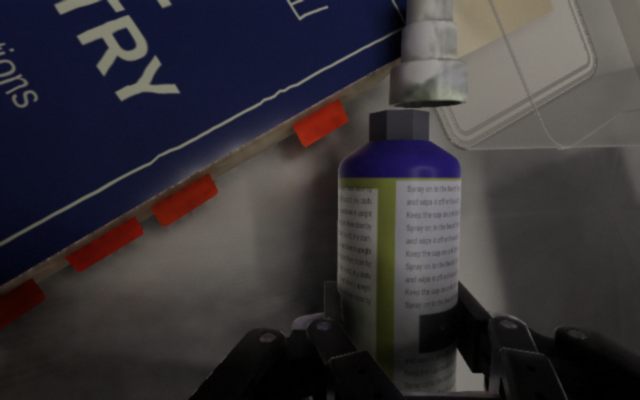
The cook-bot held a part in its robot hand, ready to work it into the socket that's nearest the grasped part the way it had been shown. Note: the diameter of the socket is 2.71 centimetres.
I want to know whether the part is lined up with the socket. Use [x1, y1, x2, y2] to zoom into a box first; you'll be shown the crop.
[180, 10, 500, 330]
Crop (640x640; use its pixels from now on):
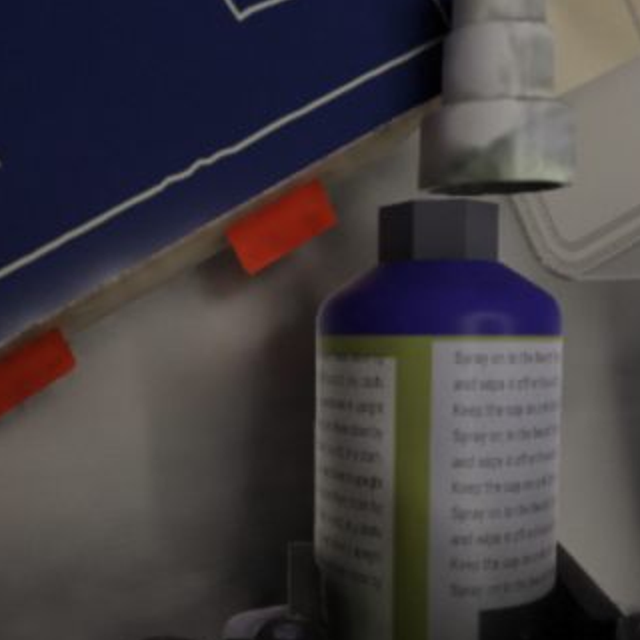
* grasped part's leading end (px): (436, 209)
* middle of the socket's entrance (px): (493, 188)
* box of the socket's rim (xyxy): [427, 181, 563, 194]
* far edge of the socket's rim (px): (491, 194)
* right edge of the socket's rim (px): (563, 185)
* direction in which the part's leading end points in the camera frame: [0.00, -1.00, -0.06]
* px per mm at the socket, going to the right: 5.0
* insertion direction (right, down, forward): [-0.02, -0.99, -0.17]
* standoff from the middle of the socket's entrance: 4.0 mm
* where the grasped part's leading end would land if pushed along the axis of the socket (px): (437, 190)
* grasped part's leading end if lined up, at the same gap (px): (493, 208)
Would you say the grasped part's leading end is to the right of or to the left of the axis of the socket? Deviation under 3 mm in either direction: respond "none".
left
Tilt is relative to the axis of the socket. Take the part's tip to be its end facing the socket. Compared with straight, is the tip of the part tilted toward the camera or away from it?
The tip is tilted 6° away from the camera.
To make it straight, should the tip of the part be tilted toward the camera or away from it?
The tip should be tilted 6° toward the camera.
